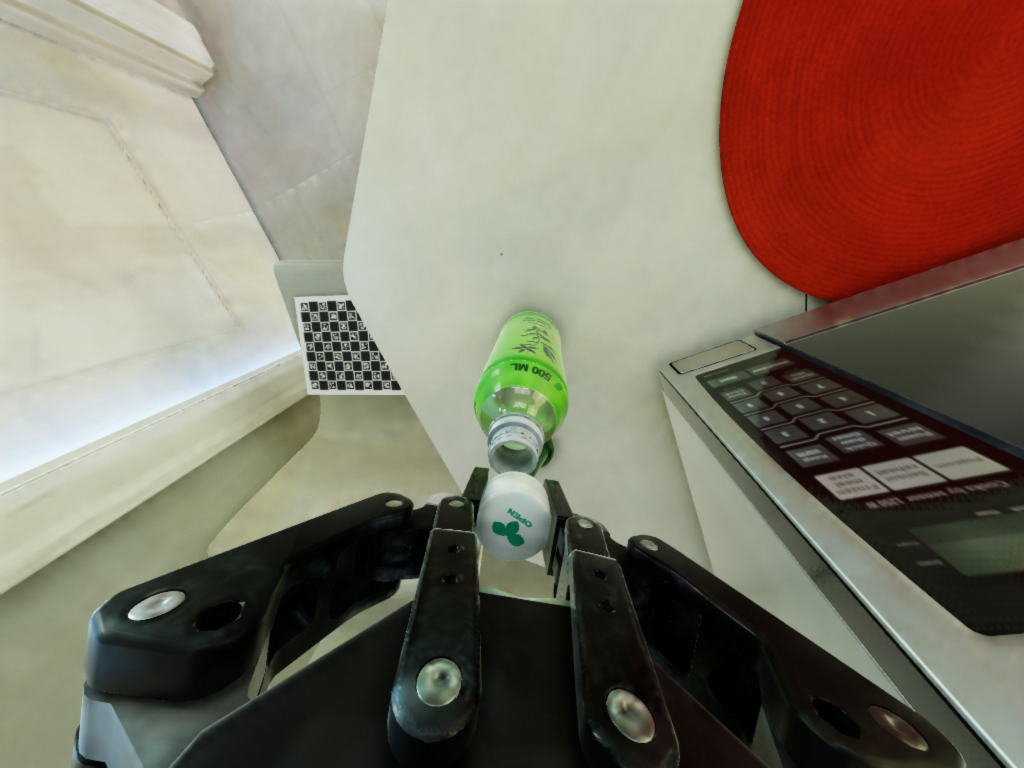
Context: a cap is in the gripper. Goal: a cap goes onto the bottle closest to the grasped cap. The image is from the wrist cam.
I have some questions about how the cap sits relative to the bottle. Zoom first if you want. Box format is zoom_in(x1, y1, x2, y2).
zoom_in(430, 440, 610, 620)
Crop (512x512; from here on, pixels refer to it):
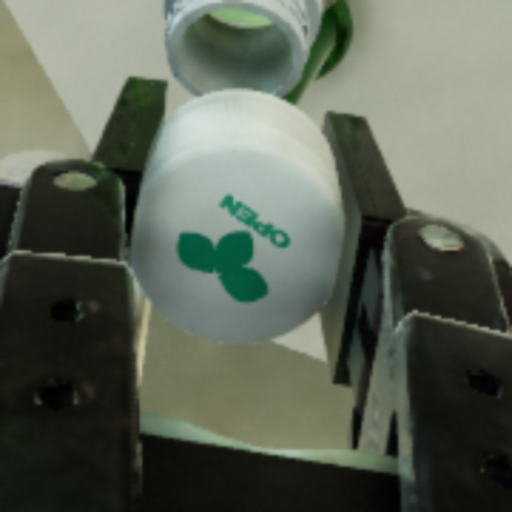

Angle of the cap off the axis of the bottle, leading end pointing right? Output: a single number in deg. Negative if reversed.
-2

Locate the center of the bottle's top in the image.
(235, 57)

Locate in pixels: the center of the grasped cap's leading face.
(239, 179)

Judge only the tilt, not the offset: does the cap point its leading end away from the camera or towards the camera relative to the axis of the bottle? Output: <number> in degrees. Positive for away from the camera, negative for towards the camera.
20

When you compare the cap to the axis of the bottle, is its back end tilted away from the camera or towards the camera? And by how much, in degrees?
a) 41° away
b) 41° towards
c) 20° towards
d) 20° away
c

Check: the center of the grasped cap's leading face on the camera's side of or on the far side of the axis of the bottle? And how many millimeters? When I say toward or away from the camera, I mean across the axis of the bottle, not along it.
far side, 0.5 mm

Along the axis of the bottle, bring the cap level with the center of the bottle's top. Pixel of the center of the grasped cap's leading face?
(252, 62)

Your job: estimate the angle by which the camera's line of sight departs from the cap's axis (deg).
29°

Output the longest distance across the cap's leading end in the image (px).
196 px

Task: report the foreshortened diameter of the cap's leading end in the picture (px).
184 px

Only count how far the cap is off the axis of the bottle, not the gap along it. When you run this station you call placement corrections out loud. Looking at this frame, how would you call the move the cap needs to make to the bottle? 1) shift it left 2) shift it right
1

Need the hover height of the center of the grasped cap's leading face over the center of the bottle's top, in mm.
26.7 mm

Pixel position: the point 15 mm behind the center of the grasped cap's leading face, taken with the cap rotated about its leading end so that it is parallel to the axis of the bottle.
(229, 267)

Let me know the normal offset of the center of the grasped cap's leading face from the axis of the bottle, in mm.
3.3 mm
